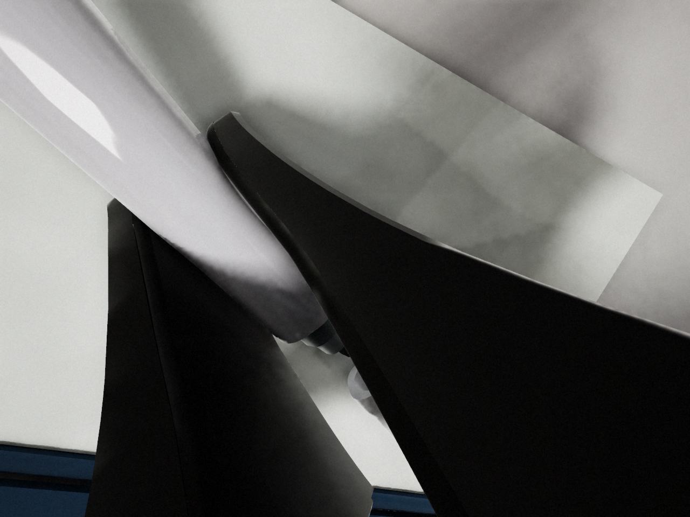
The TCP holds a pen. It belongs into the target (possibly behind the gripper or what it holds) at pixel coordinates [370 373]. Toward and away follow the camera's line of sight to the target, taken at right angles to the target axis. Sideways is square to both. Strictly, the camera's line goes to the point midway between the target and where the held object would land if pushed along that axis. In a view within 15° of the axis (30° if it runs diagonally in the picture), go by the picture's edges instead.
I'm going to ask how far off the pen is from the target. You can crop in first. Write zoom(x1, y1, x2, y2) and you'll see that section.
zoom(220, 200, 460, 440)
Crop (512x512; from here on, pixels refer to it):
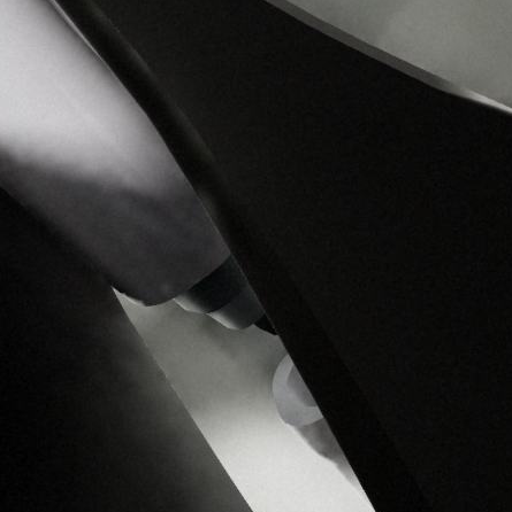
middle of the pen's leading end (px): [275, 333]
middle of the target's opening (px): [320, 371]
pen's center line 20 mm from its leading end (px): [188, 244]
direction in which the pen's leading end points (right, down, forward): [0.48, 0.66, 0.57]
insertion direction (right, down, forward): [0.55, 0.76, 0.35]
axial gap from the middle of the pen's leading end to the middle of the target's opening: 14.0 mm
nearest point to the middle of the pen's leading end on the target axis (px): [266, 305]
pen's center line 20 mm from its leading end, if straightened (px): [181, 220]
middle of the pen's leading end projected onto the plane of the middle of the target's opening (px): [333, 402]

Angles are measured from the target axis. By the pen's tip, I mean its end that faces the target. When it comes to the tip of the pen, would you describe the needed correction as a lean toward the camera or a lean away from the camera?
Toward

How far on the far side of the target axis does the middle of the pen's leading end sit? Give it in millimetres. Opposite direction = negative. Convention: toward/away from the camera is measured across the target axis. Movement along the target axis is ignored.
-6.5
